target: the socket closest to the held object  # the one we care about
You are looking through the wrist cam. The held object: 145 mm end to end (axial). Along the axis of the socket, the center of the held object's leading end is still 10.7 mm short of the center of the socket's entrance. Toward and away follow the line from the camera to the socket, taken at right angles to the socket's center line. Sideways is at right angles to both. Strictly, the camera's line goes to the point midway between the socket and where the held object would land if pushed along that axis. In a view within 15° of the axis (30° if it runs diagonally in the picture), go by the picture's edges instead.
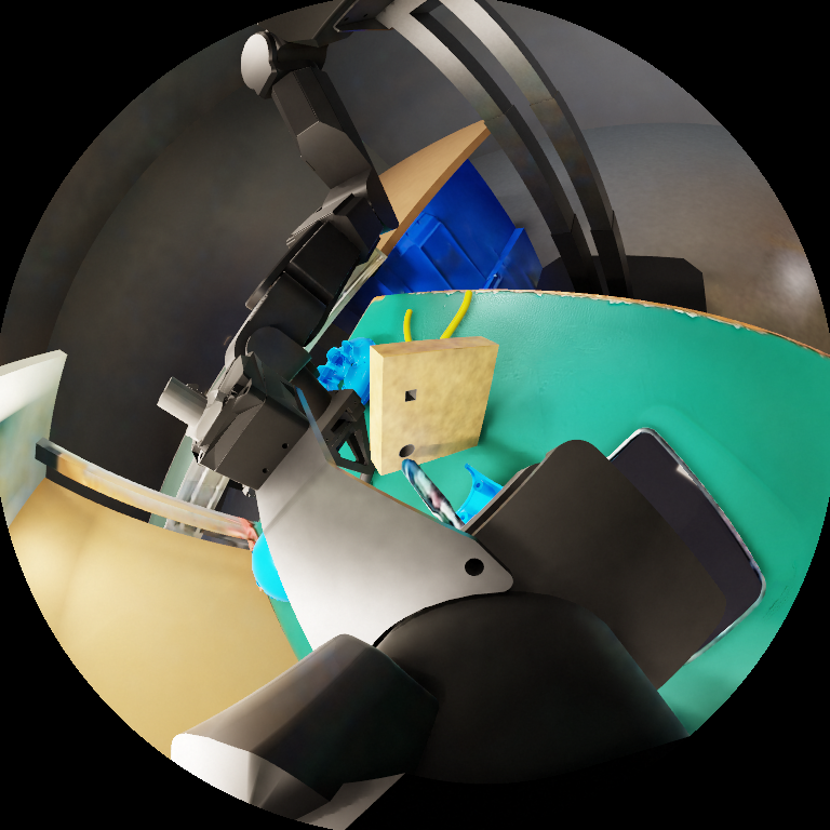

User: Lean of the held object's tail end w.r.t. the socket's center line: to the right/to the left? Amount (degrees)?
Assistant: Right, 0.9°
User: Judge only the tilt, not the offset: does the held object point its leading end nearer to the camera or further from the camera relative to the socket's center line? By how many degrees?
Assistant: Further, 0.4°
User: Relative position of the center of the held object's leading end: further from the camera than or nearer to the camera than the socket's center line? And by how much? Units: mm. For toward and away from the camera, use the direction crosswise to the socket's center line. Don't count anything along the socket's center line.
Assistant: Nearer, 4 mm
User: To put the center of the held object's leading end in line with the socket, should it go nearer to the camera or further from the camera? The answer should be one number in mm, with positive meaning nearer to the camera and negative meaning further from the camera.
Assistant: -4
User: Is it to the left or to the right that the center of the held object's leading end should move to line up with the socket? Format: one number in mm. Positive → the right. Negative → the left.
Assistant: 6
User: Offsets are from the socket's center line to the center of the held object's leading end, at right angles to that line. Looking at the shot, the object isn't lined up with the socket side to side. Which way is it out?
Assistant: Left
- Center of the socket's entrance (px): [406, 451]
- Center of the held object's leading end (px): [404, 461]
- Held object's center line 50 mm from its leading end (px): [441, 507]
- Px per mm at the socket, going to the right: 1.3
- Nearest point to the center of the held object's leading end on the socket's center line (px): [413, 459]
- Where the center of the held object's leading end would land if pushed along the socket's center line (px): [398, 453]
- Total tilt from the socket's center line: 1.0°
